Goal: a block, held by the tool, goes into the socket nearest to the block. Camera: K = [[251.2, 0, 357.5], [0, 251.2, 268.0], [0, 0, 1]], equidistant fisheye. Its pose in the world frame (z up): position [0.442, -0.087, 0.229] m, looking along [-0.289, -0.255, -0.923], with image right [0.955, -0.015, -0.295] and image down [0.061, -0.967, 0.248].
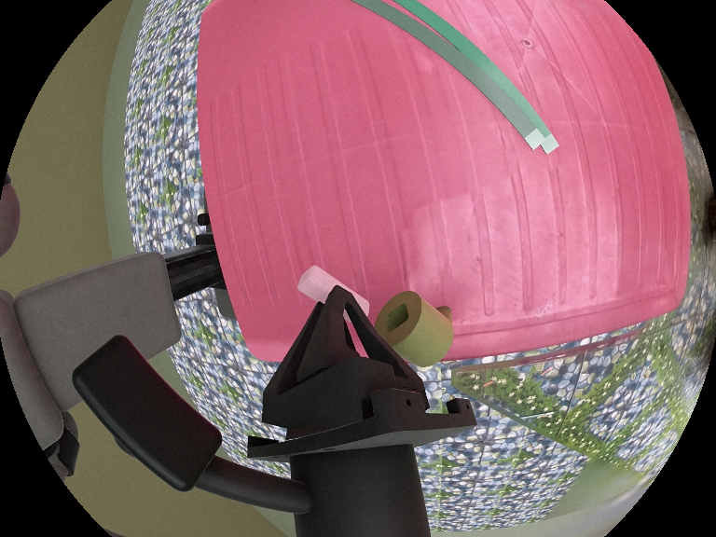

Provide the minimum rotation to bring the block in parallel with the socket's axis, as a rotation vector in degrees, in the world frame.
[-1, -1, 0]
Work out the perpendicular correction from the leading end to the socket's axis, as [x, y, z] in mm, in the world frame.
[5.3, 8.8, -5.6]
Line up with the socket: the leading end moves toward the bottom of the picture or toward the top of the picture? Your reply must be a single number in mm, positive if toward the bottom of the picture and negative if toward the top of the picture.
-11.7
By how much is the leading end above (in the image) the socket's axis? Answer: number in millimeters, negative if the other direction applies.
-11.7
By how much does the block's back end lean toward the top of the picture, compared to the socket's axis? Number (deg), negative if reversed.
-1
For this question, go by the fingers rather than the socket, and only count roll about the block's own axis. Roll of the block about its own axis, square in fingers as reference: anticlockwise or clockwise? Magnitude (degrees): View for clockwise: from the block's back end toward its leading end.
9° clockwise
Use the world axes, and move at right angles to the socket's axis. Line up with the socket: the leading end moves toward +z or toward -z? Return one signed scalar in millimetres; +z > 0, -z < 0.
-5.6
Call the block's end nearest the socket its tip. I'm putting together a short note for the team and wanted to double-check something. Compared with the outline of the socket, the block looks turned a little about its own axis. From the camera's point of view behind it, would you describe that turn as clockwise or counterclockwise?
Clockwise
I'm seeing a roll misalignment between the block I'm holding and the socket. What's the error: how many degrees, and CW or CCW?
12° CW
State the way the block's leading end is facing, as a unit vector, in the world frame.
[0.61, -0.64, -0.46]
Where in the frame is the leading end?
(362, 313)
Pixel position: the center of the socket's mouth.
(396, 317)
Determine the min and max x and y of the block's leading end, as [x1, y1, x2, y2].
[353, 302, 371, 325]
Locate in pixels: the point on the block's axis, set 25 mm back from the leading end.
(335, 296)
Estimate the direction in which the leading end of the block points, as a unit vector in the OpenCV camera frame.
[0.73, 0.55, 0.41]
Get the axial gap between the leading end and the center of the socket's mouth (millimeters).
26.9
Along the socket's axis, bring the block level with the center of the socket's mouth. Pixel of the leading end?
(387, 330)
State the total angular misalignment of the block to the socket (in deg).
1
